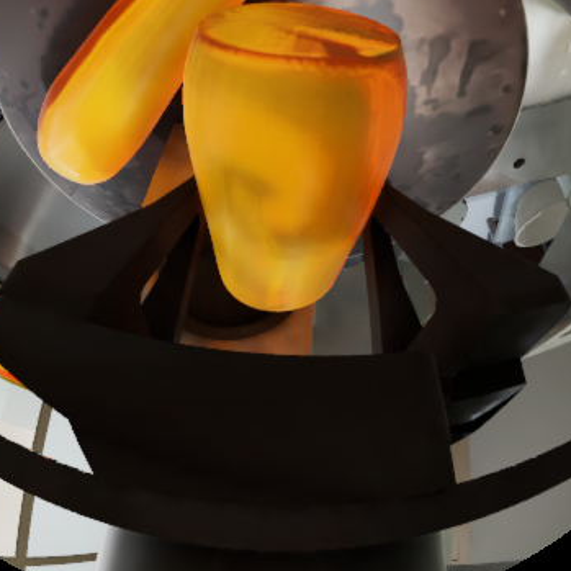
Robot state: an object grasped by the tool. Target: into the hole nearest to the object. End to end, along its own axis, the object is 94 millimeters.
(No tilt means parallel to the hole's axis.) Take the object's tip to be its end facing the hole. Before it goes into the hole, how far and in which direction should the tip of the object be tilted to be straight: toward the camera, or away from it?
11° away from the camera
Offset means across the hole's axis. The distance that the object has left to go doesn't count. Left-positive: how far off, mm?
-19 mm
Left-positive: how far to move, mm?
19 mm
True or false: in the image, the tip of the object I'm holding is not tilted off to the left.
False
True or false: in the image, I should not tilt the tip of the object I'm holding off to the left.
True
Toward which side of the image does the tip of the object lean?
Left
